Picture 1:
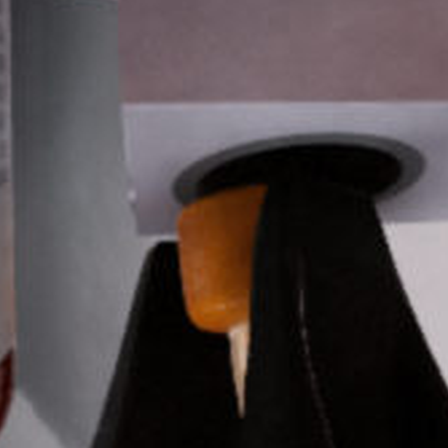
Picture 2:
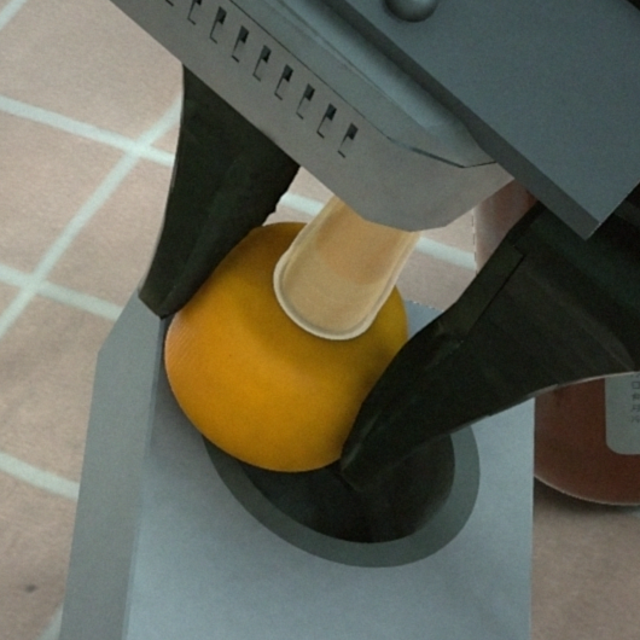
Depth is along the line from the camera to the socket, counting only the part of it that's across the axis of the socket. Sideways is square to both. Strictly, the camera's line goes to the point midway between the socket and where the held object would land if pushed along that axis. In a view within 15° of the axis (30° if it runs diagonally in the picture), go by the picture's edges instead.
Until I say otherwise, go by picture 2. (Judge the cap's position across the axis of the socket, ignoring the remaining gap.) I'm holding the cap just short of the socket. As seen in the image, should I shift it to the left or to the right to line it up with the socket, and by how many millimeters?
To the right, 14 mm
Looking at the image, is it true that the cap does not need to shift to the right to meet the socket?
No
